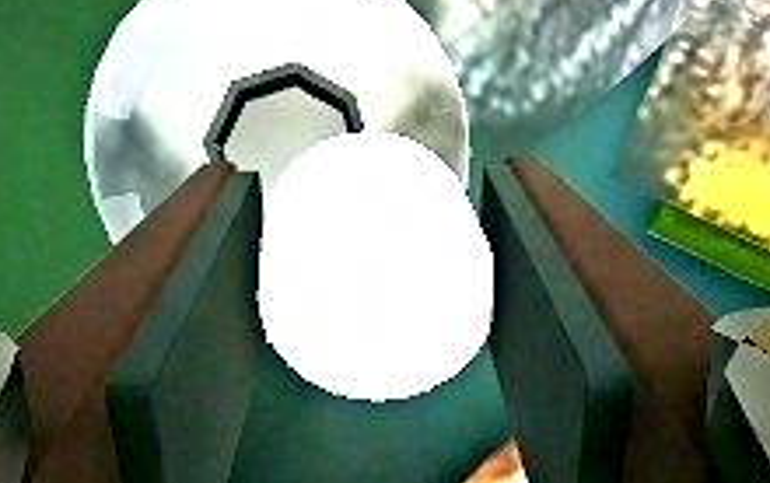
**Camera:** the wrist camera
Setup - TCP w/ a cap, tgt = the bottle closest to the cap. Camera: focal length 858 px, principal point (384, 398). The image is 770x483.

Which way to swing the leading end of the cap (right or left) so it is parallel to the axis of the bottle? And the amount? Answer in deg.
left, 4 degrees
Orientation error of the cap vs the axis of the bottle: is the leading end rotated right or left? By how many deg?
right, 4 degrees
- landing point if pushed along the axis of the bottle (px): (364, 236)
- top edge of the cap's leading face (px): (368, 131)
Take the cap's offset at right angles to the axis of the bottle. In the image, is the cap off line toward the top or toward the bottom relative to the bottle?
Toward the bottom
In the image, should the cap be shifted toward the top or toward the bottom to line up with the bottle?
Toward the top
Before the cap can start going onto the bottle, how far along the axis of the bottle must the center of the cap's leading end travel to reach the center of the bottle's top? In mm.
Unclear when looking along the axis: about 0 to 12 mm. A look from the side would help.
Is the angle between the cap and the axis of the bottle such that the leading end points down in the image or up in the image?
up
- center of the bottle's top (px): (288, 151)
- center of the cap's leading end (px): (368, 238)
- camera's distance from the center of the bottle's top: 12.4 cm
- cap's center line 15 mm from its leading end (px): (370, 285)
